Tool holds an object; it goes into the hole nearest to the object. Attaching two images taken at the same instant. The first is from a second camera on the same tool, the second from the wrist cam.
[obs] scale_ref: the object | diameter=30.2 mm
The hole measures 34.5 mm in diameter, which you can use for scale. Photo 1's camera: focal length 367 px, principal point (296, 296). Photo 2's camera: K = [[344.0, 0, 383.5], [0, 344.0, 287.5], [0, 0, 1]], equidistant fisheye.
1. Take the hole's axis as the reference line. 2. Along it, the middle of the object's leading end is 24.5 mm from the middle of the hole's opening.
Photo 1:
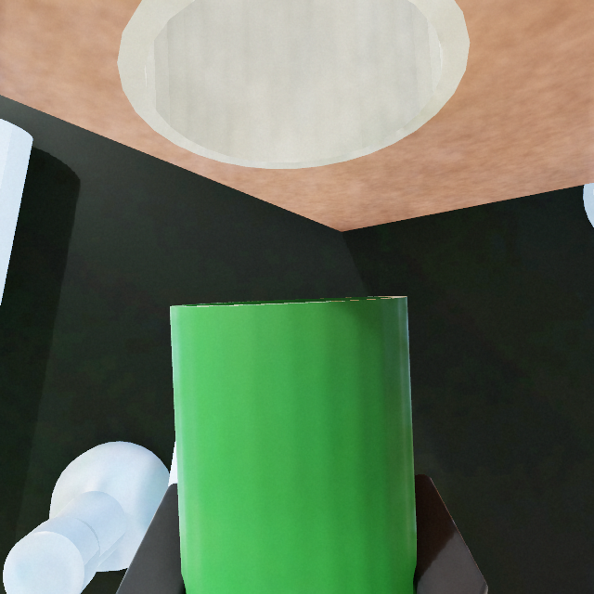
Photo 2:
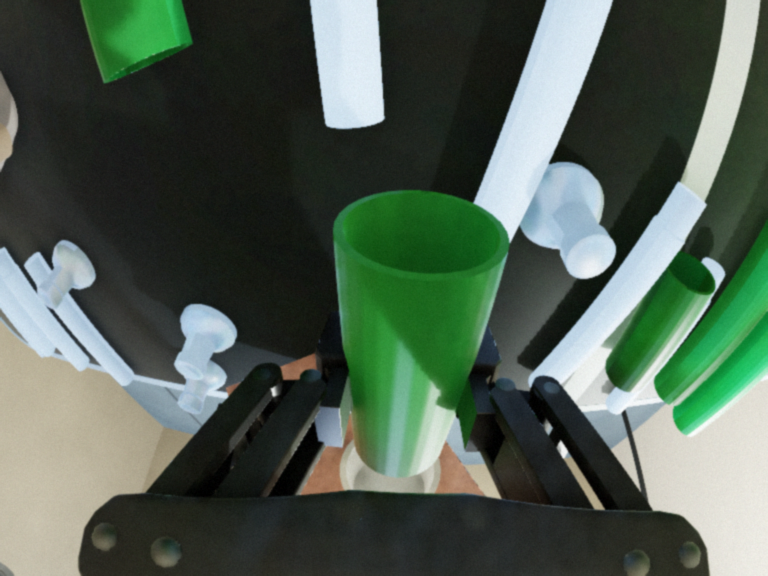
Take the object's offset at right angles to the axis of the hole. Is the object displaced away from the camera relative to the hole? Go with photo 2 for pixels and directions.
Yes
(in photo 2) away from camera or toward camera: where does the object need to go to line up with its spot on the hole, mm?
toward camera, 5.0 mm
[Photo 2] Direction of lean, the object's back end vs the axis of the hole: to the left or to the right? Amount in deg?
0.6 degrees right
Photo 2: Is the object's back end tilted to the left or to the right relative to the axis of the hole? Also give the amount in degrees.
0.6 degrees right
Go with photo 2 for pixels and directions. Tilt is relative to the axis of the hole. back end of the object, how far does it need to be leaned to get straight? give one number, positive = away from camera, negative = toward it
-4.1°
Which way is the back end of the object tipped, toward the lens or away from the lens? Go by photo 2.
Away from the lens
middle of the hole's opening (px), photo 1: (294, 102)
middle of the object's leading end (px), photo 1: (289, 300)
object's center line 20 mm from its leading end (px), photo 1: (295, 449)
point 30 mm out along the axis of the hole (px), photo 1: (307, 343)
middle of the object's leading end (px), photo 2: (398, 436)
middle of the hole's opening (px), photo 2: (390, 469)
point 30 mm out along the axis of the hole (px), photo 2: (392, 443)
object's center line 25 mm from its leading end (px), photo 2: (403, 397)
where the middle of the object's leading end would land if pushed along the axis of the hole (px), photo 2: (396, 457)
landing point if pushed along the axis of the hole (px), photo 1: (279, 124)
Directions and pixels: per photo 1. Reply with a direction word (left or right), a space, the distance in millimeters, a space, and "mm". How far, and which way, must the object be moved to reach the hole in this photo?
right 2.1 mm
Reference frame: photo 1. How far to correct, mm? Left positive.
-2.1 mm
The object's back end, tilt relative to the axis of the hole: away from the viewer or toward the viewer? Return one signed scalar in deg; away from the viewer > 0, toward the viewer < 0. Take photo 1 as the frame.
4.1
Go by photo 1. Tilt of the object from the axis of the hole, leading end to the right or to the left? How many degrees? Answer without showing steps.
0.7 degrees right
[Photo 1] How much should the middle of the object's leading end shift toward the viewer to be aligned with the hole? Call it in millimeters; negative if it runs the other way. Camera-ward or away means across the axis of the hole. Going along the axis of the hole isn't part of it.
4.9
